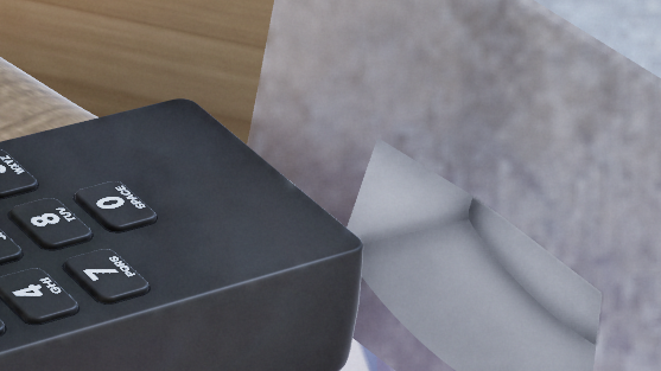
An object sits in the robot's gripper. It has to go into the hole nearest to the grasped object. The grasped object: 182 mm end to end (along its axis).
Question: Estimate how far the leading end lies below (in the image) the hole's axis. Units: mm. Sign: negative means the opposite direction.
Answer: -12.2
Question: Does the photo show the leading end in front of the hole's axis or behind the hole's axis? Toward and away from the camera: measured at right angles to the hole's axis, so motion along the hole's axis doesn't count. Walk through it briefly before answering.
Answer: Leading end at (274, 237), hole at (469, 287)
Gap along the axis ≈ 14.6 mm
Pushed straight in, it lands at (359, 218)
Its miss has a component of 91.1 px away from the viewer
Scale that way ≈ 4.86 px/mm
Offset = 91.1 / 4.86 = 18.7 mm
Final answer: Behind
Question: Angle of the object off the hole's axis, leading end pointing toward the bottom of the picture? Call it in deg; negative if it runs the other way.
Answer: -2
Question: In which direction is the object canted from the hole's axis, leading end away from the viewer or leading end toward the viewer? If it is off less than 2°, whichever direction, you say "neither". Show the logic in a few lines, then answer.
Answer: If it were straight, the object would be seen about 53° from end-on
It's seen about 60° from end-on
Its back end leans 60 - 53 = 7° away from the viewer, so its leading end points toward the viewer
Final answer: Toward
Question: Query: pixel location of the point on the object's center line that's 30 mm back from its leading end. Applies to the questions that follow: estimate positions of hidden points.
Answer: (73, 292)
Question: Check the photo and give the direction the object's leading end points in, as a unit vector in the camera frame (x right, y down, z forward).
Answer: [0.77, -0.19, 0.61]
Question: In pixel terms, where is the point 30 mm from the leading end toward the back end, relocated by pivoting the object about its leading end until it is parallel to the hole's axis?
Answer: (85, 279)
